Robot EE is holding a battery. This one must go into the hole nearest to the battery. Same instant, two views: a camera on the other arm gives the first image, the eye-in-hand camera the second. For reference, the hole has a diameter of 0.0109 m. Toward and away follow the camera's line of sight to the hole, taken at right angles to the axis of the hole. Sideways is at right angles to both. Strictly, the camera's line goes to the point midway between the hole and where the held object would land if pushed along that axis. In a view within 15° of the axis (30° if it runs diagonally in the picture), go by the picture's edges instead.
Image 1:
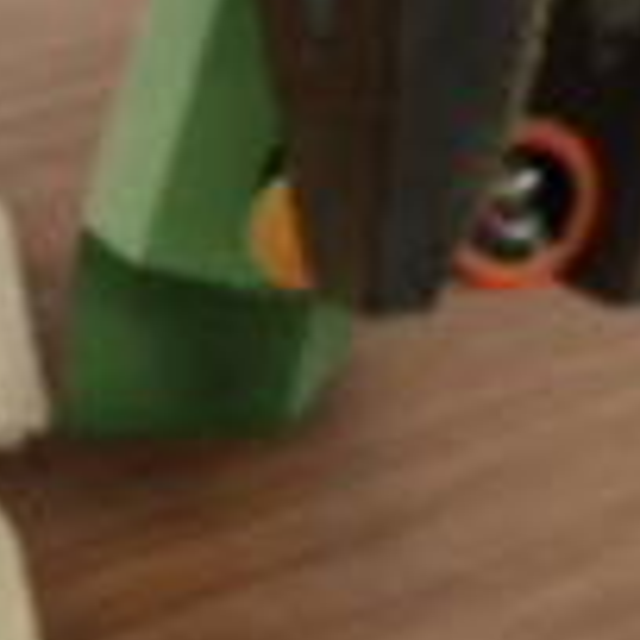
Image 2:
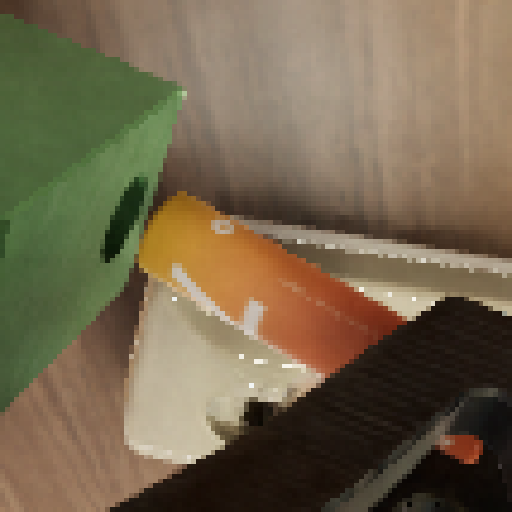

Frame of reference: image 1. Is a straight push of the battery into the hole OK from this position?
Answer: No. Swing the battery's back end 8.8 degrees toward the bottom of the picture and 3.5 degrees to the far side, pivoting on its leading end. Shift the battery 3.3 mm toward the top of the picture and 0.6 mm to the far side. Then slide it straight in.
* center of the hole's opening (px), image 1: [316, 189]
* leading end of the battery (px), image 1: [304, 228]
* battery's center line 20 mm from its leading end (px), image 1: [386, 219]
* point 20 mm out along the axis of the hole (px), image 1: [394, 219]
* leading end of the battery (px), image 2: [160, 229]
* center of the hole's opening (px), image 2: [124, 218]
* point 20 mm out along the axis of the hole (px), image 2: [287, 289]
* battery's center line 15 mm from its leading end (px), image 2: [270, 293]
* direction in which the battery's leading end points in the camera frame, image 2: [-0.82, -0.49, 0.29]
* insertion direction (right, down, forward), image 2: [-0.90, -0.41, 0.17]
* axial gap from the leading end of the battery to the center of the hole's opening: 3.6 mm
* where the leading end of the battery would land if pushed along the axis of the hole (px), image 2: [132, 217]
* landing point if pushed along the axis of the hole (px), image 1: [292, 223]
